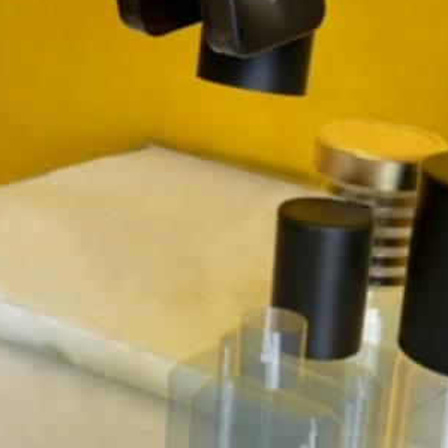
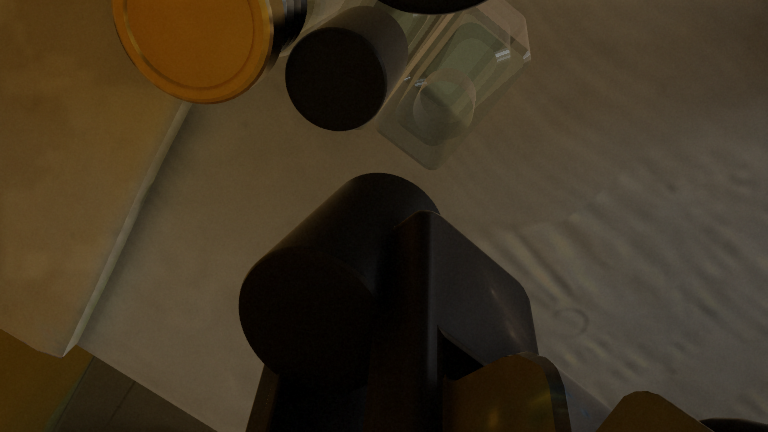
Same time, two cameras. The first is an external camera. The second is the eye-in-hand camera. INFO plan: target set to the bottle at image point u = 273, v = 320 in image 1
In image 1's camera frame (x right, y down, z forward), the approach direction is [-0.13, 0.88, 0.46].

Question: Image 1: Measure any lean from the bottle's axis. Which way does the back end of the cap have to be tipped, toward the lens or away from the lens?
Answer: Toward the lens
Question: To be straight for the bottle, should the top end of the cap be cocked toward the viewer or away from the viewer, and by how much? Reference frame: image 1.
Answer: Toward the viewer, 7.6°
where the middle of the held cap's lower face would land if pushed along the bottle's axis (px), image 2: (419, 141)
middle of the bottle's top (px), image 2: (442, 111)
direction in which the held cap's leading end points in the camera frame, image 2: [0.31, -0.37, 0.88]
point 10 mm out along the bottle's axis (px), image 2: (437, 126)
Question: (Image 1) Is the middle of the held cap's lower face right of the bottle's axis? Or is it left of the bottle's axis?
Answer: left
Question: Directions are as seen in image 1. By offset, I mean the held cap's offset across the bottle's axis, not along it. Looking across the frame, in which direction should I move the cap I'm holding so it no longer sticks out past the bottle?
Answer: To the right.
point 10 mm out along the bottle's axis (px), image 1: (277, 269)
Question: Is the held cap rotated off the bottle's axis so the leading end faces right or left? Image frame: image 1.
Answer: left
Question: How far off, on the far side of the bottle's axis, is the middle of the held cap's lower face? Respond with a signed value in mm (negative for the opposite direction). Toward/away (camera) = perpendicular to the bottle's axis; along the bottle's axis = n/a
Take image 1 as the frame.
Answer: 4.7
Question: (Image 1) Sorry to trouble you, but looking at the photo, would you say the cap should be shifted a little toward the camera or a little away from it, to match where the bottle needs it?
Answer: toward
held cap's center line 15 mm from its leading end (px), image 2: (349, 277)
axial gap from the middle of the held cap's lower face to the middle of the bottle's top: 41.6 mm
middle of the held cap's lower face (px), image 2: (384, 232)
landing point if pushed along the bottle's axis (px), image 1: (237, 307)
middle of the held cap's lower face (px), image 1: (251, 85)
